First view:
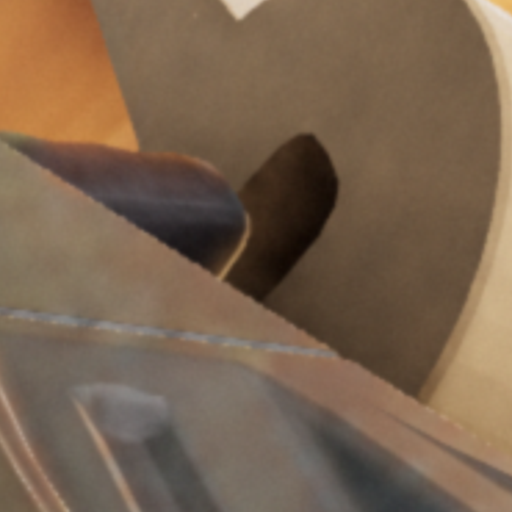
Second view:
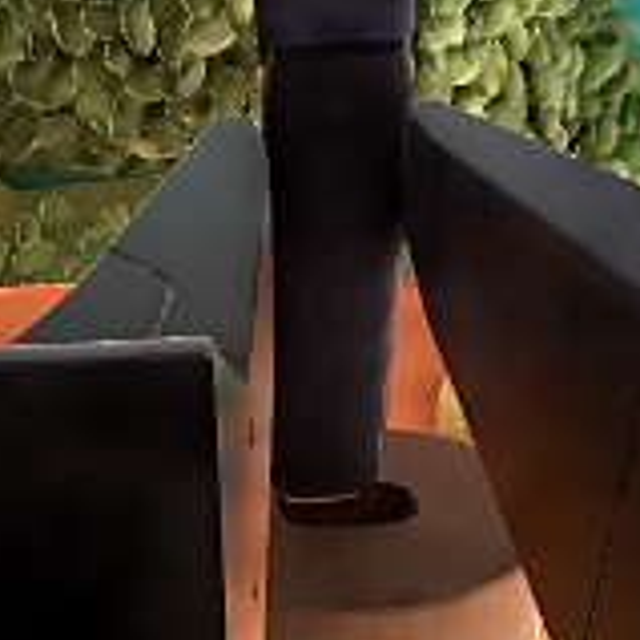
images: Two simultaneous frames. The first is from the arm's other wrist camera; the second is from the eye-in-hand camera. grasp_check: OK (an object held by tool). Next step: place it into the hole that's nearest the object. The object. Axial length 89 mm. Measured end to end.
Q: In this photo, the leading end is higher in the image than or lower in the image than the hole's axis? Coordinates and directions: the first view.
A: Lower
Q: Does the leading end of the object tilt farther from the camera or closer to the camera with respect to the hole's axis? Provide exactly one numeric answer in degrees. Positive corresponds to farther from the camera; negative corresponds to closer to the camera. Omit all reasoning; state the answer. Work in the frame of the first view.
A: 21
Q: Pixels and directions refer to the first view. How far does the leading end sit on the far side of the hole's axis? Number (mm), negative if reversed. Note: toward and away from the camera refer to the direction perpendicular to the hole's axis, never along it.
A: 1
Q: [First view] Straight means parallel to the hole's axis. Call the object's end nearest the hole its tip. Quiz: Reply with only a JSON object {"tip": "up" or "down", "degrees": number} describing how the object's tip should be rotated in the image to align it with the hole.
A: {"tip": "down", "degrees": 14}
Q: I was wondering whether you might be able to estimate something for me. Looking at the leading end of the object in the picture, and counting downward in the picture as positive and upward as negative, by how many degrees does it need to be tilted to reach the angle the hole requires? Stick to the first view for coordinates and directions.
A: +14°
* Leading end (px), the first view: (211, 248)
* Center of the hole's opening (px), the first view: (261, 231)
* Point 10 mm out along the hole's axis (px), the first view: (161, 180)
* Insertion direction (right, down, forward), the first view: [0.79, 0.46, 0.40]
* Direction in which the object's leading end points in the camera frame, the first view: [0.68, 0.18, 0.71]
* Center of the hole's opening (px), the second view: (347, 504)
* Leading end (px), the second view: (321, 487)
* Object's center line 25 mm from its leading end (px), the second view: (329, 339)
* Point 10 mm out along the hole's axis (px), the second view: (351, 430)
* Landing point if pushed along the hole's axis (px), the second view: (320, 505)
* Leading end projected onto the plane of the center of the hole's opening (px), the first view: (235, 261)
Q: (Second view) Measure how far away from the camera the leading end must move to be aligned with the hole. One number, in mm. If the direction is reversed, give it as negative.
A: 1
